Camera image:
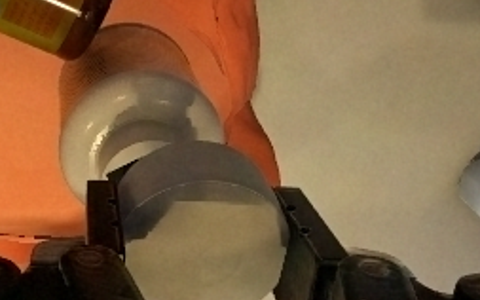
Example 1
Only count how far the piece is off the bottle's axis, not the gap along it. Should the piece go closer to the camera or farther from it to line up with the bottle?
Farther

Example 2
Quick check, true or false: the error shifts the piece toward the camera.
True

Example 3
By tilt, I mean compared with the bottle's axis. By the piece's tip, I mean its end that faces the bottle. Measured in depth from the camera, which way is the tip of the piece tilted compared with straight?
Toward the camera

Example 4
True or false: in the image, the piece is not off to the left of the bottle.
True

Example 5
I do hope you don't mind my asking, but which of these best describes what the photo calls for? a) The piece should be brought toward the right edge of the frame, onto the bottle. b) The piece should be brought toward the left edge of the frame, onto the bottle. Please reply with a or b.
b

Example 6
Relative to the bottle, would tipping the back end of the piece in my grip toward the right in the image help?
Yes
